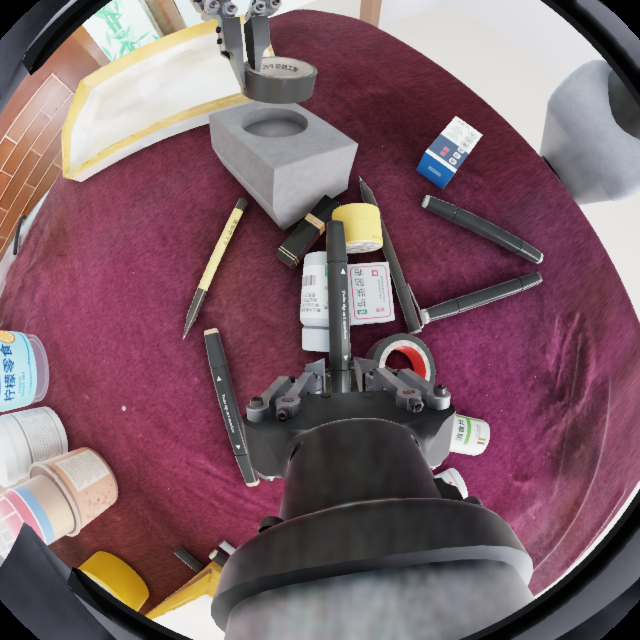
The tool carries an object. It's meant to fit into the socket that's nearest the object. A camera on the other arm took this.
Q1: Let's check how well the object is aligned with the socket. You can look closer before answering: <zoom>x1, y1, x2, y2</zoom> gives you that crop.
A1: <zoom>230, 50, 360, 180</zoom>
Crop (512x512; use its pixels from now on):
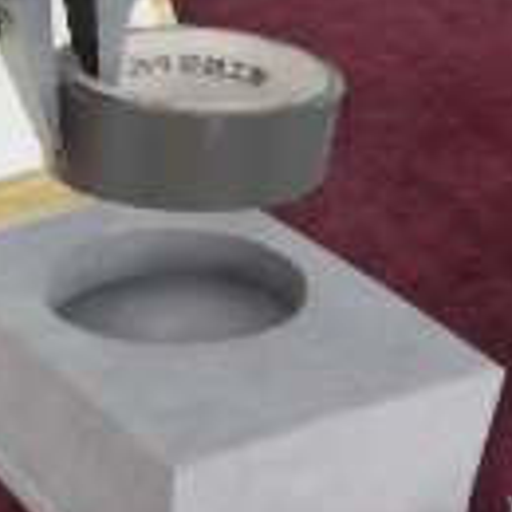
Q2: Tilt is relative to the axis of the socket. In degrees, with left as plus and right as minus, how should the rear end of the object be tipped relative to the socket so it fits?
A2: +2°
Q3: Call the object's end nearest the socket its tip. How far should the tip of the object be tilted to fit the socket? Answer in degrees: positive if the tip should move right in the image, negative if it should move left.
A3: +2°
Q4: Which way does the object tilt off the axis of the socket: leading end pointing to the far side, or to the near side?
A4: far side
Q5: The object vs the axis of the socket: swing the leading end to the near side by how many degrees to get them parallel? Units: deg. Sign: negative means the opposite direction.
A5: 2
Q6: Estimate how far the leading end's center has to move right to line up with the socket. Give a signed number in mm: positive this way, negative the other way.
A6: 0.1
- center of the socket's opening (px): [174, 281]
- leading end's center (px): [182, 156]
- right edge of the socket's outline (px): [308, 287]
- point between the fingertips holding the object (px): [78, 167]
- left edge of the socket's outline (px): [40, 281]
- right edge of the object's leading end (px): [324, 168]
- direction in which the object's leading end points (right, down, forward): [-0.19, 0.37, 0.91]
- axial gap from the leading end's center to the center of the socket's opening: 30.6 mm
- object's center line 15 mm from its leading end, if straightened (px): [188, 91]
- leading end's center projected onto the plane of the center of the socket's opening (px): [174, 279]
